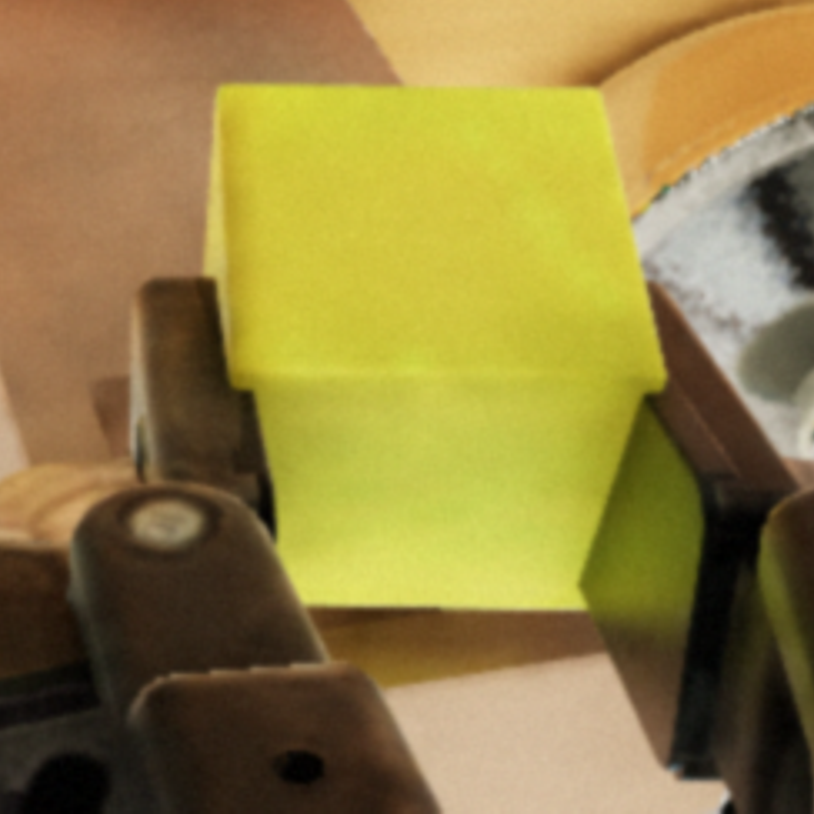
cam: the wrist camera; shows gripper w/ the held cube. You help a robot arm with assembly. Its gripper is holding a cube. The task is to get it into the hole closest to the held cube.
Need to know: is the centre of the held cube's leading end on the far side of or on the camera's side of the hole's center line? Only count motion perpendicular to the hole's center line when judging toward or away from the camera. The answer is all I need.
camera's side

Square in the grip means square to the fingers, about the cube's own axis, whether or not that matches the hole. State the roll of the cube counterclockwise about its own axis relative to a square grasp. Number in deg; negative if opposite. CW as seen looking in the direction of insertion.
-1.4

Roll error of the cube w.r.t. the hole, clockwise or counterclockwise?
clockwise

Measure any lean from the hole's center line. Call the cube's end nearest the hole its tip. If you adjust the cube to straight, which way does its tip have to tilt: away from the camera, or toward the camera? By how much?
Toward the camera, 10.8 degrees

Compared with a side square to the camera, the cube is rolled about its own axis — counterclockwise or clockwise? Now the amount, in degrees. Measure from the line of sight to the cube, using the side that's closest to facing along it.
13.2° counterclockwise

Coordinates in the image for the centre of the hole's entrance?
(320, 478)

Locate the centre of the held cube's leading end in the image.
(383, 460)

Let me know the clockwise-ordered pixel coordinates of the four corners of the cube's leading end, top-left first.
(199, 323), (539, 329), (590, 615), (208, 606)

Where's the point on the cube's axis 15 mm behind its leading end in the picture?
(404, 345)

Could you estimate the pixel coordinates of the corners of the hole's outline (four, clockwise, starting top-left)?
(83, 381), (435, 333), (585, 588), (183, 651)

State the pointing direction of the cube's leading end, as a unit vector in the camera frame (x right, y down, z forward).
[0.03, 0.68, 0.73]

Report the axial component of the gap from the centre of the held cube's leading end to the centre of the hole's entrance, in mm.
8

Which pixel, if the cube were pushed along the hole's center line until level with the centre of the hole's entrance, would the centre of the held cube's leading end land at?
(372, 528)

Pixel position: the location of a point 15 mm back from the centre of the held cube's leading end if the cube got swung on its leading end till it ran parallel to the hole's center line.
(403, 320)
